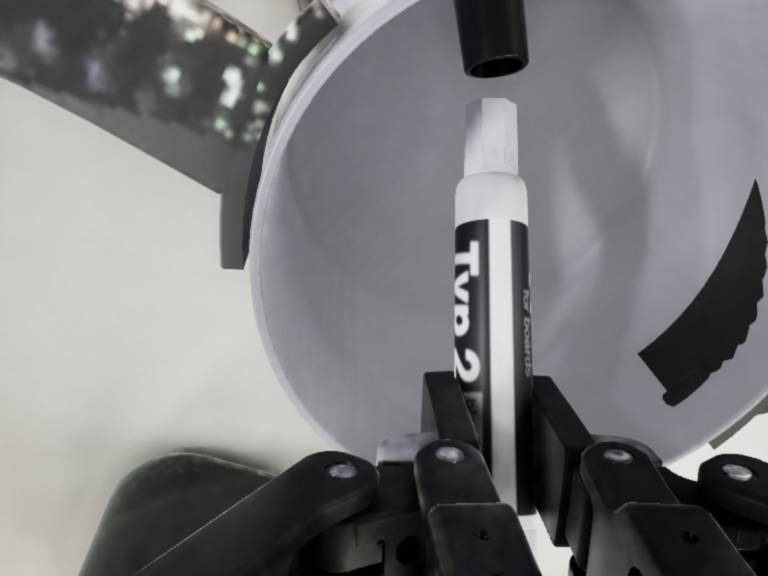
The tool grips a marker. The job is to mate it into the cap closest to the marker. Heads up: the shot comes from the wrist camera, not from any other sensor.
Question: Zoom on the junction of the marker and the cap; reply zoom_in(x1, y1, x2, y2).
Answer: zoom_in(320, 0, 630, 310)
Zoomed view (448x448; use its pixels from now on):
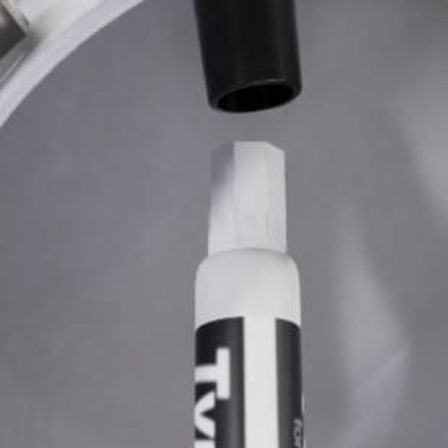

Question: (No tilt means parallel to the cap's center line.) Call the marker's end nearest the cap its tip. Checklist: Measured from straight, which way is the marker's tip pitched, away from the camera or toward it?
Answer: The tip is pitched 10° away from the camera.

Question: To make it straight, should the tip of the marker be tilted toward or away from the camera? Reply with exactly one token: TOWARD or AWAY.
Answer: TOWARD

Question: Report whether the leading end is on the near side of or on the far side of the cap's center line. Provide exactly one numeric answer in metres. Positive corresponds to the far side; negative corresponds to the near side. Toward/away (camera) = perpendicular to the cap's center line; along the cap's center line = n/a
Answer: -0.0041

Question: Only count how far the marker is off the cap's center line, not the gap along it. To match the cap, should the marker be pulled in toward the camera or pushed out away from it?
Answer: Pushed out

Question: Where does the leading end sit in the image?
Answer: (245, 158)

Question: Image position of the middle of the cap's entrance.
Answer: (255, 98)

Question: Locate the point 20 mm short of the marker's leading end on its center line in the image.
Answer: (246, 271)

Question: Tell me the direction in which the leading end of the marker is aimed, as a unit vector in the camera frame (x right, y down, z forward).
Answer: [0.02, -0.98, 0.21]

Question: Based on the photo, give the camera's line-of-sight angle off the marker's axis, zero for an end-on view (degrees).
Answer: 64

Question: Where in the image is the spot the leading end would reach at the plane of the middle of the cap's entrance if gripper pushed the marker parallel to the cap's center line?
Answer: (238, 93)

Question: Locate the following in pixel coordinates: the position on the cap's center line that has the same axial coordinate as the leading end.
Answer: (262, 162)

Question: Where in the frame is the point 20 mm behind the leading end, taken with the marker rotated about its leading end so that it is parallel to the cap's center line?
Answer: (258, 275)
